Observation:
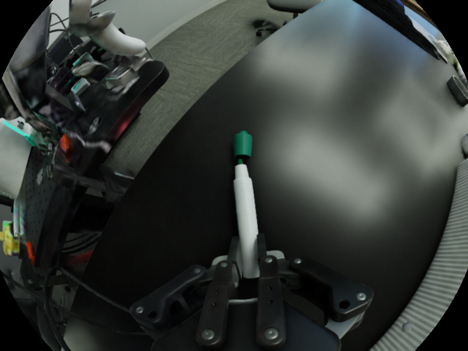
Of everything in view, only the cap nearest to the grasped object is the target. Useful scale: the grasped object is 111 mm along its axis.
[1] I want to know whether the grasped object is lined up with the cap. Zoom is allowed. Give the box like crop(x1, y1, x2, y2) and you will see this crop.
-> crop(190, 130, 290, 230)
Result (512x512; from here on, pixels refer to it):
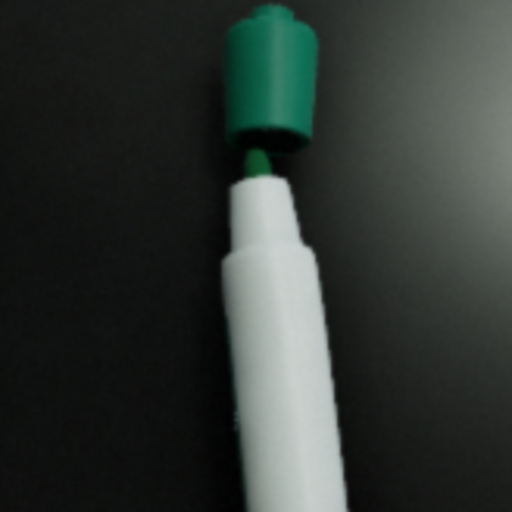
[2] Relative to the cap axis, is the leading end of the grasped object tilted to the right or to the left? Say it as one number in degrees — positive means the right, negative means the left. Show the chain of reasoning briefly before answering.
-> Leading end at (254, 151)
50 mm back along its center line: (285, 414)
If it were straight, that would be at (239, 415)
The difference has a component of 45.0 px to the right
At about 5.61 px/mm, that's 45.0 / 5.61 = 8.0 mm
Its tail end leans asin(8.0 / 50) = 9° that way, so its leading end points to the left
=> -9
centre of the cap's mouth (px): (267, 142)
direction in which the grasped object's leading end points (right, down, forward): [-0.10, -0.95, 0.28]
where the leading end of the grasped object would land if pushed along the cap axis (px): (255, 139)
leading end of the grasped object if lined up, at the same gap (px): (267, 154)
